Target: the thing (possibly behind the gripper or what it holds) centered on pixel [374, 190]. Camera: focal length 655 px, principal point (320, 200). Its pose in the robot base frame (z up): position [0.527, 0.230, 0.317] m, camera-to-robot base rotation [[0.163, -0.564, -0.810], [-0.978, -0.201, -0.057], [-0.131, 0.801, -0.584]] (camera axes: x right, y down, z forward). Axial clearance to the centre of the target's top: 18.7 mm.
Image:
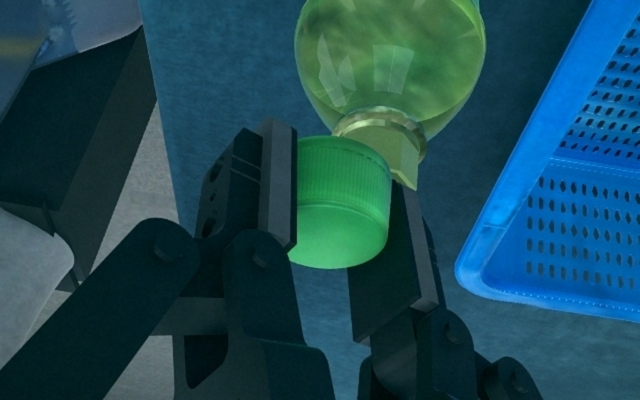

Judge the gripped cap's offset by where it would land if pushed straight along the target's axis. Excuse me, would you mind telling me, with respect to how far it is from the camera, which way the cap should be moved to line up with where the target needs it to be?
Farther from the camera

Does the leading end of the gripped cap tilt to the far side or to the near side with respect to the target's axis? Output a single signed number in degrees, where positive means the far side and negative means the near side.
0

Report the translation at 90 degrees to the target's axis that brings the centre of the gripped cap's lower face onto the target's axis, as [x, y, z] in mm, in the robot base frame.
[-26.2, -16.2, 0.0]

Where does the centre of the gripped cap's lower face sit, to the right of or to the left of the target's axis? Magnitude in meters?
0.0127 m left

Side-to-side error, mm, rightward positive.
-12.7 mm

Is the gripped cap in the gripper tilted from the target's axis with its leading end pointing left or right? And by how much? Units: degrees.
4° left

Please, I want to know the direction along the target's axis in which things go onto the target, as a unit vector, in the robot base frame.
[0.00, 0.00, -1.00]

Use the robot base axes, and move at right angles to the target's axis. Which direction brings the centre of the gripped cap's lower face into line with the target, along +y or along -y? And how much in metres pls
0.0162 m -y

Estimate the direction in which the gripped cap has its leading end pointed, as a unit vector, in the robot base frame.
[-0.01, 0.06, -1.00]
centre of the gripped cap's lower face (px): (328, 176)
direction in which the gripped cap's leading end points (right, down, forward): [0.07, -0.81, 0.58]
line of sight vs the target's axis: 53°
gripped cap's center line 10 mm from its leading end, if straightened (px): (323, 209)
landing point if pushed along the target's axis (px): (337, 120)
